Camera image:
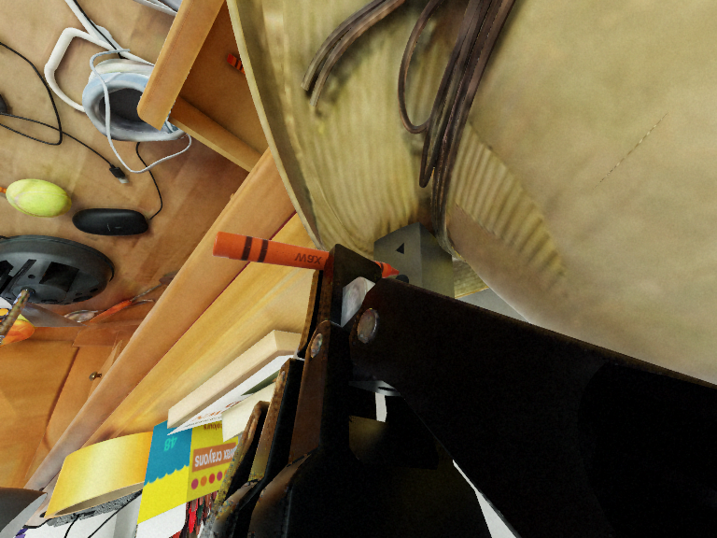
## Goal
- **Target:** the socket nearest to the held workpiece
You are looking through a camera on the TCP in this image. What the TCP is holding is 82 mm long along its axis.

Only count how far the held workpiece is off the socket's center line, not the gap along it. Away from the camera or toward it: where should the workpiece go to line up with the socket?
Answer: Away from it
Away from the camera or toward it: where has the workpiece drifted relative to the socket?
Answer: Toward it
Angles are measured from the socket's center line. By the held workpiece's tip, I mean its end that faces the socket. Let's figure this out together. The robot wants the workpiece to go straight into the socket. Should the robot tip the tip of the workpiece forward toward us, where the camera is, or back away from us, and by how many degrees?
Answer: Forward toward us, 2 degrees.
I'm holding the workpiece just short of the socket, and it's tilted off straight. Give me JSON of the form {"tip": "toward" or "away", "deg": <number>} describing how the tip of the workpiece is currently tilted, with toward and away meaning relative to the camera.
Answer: {"tip": "away", "deg": 2}
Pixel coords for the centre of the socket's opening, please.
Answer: (401, 281)
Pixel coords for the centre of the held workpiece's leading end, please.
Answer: (397, 272)
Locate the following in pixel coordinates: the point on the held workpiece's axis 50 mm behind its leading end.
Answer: (314, 259)
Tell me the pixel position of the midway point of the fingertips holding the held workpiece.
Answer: (346, 268)
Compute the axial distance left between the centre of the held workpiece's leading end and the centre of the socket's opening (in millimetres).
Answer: 7.8 mm
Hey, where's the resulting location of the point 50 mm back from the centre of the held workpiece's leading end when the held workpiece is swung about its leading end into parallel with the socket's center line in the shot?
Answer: (313, 251)
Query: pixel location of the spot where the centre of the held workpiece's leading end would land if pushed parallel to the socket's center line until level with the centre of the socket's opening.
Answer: (406, 274)
